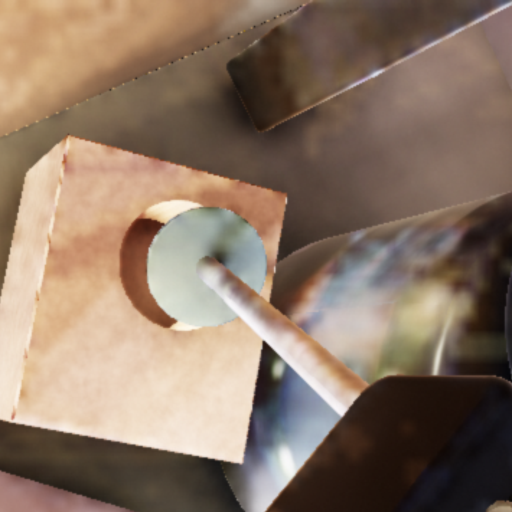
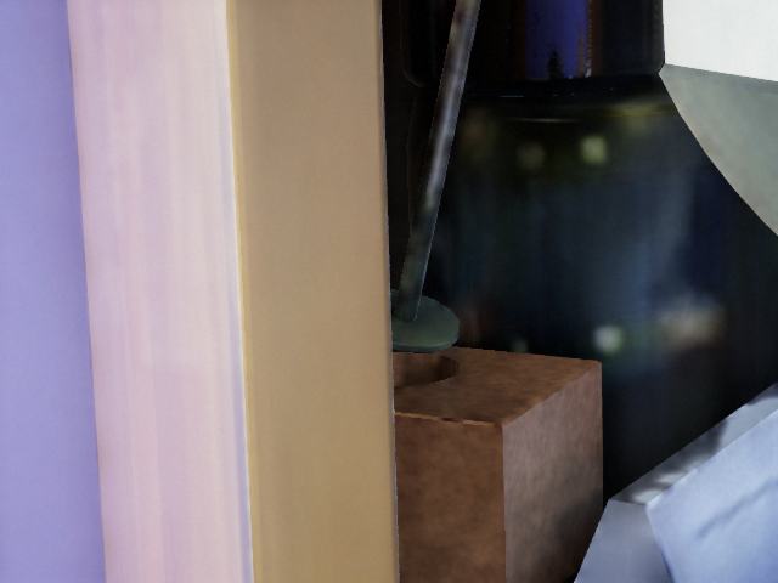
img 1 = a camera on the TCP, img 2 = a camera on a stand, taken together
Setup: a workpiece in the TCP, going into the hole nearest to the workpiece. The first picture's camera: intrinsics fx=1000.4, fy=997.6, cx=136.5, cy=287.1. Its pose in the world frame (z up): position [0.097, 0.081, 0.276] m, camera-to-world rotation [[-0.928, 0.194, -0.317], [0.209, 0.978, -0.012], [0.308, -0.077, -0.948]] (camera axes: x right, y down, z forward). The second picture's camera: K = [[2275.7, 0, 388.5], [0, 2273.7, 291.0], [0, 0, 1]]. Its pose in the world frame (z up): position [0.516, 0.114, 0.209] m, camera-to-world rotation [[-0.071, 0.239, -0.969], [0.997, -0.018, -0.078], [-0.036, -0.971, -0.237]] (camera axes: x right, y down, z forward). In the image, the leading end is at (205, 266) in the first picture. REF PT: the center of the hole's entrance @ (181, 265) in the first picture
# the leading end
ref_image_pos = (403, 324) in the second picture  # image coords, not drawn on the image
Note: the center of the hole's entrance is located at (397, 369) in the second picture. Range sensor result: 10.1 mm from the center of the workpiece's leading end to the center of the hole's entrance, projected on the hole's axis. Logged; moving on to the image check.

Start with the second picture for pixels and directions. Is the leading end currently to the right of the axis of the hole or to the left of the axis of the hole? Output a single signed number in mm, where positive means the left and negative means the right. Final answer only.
-1.7
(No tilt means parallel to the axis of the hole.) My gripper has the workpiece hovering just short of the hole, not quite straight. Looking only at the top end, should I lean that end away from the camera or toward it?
Away from the camera.
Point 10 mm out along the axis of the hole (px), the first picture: (198, 260)
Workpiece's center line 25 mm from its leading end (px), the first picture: (230, 289)
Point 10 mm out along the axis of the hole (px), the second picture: (395, 326)
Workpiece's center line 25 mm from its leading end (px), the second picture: (423, 227)
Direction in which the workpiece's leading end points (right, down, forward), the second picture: [-0.17, 0.87, 0.47]
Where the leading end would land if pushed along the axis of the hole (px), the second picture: (404, 367)
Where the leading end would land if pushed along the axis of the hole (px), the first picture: (188, 270)
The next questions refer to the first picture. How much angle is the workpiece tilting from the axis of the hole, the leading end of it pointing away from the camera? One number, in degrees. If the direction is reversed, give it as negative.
15
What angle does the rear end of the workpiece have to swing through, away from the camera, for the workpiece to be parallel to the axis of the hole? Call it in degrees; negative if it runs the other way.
15
